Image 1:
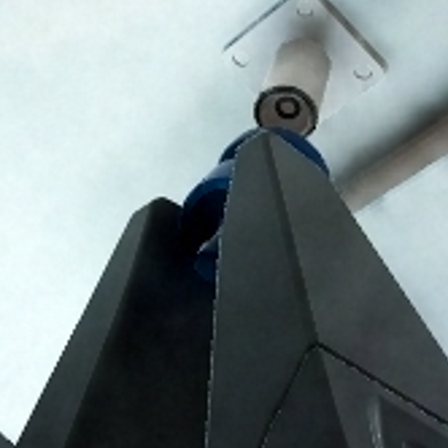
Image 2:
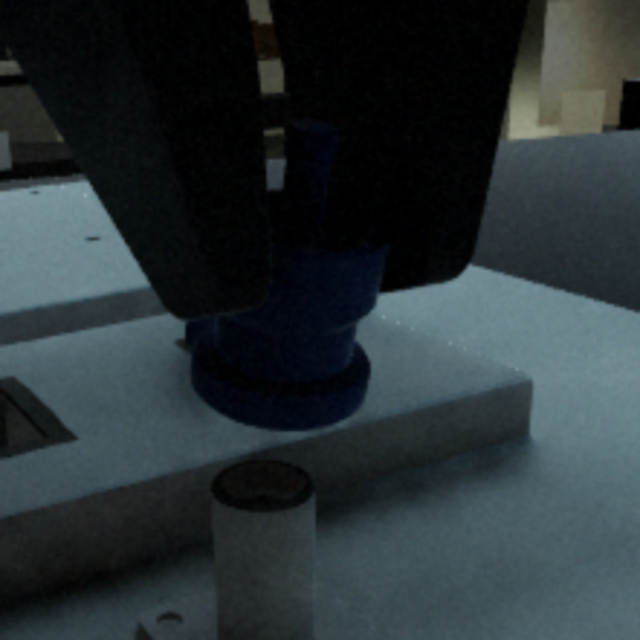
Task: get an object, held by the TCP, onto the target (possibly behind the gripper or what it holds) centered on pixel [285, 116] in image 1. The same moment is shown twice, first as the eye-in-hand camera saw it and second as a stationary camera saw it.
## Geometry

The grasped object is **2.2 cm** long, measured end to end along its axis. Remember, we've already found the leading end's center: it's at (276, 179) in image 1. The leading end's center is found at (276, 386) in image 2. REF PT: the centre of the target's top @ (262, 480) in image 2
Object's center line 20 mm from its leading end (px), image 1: (215, 258)
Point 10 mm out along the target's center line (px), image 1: (271, 157)
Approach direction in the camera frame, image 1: [0.21, -0.39, 0.90]
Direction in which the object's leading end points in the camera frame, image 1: [0.36, -0.25, 0.90]
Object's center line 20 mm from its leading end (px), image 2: (309, 152)
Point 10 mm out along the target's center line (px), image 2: (260, 364)
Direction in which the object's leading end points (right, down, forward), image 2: [-0.04, 0.85, 0.52]
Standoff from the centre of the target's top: 0.0060 m
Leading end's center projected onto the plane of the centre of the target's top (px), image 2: (277, 451)
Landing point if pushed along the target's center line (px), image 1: (284, 154)
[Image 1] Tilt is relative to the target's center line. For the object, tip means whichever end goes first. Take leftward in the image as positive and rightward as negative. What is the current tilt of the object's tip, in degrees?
-11°
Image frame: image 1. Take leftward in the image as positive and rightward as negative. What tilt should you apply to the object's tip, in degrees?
11°
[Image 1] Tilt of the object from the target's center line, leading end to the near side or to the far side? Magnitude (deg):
Far side, 5°
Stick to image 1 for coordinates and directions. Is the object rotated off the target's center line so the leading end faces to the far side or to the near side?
Far side
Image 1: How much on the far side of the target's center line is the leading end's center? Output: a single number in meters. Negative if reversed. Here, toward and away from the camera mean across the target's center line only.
0.0055
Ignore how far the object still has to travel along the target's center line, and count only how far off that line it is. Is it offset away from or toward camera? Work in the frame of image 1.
Away
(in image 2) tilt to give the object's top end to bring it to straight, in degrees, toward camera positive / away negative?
-9°
